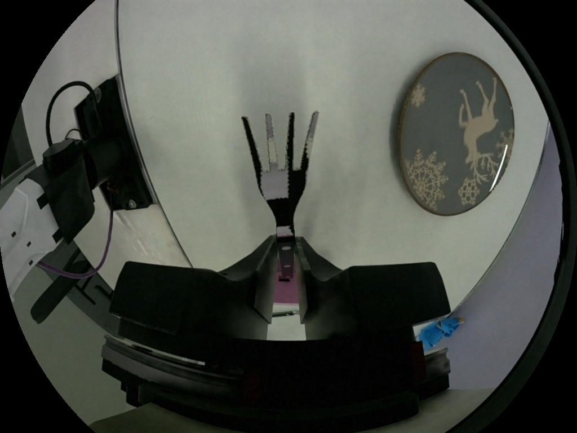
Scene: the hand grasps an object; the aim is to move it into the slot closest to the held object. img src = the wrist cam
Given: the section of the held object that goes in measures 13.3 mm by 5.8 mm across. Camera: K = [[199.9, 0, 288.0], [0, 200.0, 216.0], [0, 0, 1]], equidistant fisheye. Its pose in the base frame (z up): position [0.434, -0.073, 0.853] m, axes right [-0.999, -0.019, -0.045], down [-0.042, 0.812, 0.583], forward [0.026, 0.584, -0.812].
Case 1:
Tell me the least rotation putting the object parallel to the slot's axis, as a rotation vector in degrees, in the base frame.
[0, 0, 0]

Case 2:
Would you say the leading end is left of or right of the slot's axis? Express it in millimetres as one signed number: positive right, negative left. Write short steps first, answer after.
Leading end at [287, 276], slot at [283, 278]
Gap along the axis ≈ 10.1 mm
Pushed straight in, it lands at [287, 278]
Its miss has a component of 3.8 px right
Scale that way ≈ 0.79 px/mm
Offset = 3.8 / 0.79 = 4.8 mm
=> 4.8

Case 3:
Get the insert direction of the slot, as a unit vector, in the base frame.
[0.00, 0.91, -0.41]

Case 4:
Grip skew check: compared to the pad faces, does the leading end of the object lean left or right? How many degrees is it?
Left, 1 deg

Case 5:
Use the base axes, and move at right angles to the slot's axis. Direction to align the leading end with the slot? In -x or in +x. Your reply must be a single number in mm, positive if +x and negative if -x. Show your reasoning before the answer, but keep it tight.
Move right ≈ -4.7 mm, along [-1.00, -0.02, -0.04]
Move down in the image ≈ 0.1 mm, along [-0.05, 0.41, 0.91]
x: -4.7 × -1.0 + 0.1 × -0.05 = 4.7 mm
=> 4.7

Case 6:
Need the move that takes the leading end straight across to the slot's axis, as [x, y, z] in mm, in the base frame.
[4.7, 0.1, 0.3]

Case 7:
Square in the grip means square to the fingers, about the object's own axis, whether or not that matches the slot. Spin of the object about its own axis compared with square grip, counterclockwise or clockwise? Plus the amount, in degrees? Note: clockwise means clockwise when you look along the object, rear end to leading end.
Counterclockwise, 5 deg
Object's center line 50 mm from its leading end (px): [287, 265]
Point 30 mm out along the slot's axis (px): [283, 273]
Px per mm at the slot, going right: 0.8
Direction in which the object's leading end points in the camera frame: [0.01, 0.50, 0.86]
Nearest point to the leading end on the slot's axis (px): [283, 277]
